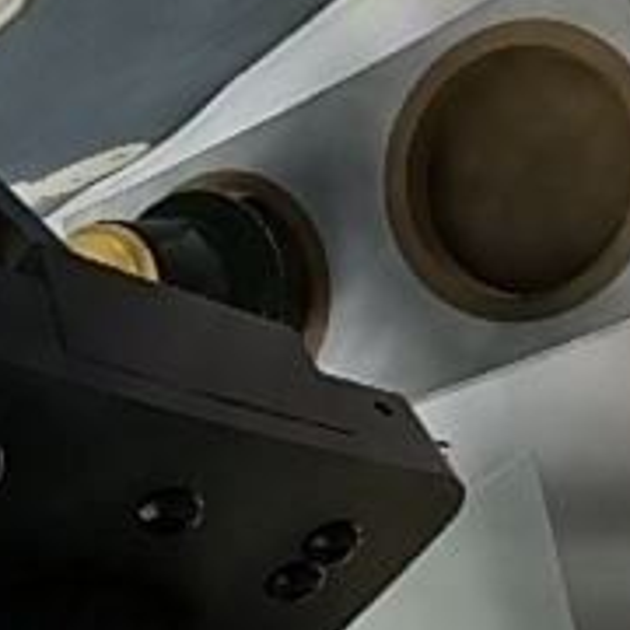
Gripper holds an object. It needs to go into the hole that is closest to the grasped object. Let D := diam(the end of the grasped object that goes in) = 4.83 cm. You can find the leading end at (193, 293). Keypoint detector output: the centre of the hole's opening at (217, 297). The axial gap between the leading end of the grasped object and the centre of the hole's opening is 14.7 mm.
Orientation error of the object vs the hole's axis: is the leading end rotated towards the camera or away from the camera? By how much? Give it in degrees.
2 degrees away

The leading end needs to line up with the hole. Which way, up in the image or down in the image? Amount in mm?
0.7 mm down

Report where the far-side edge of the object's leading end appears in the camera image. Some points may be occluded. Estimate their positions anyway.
(112, 289)

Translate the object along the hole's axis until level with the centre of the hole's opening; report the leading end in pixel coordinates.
(231, 295)

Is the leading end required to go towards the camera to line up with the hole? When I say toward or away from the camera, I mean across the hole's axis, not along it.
No

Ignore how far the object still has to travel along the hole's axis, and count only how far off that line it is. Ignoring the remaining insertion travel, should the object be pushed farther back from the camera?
Yes.
